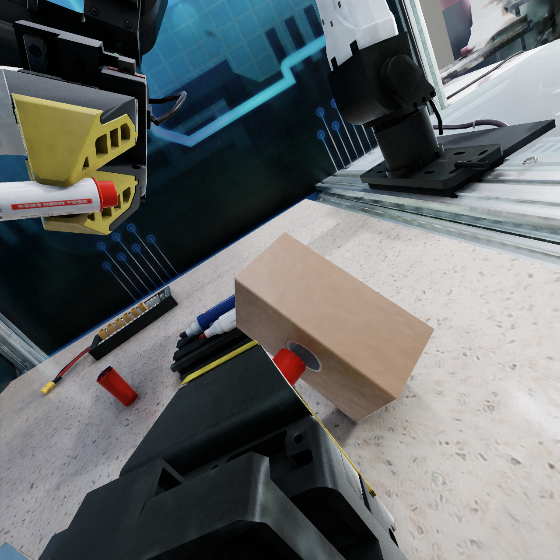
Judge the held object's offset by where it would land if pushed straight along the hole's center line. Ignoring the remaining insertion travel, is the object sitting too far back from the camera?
Yes.
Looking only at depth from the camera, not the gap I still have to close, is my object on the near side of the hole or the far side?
It's on the far side.
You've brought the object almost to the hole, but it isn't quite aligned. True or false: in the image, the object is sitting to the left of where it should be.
True
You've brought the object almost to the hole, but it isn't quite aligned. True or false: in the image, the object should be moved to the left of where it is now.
False
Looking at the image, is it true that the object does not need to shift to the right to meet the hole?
No
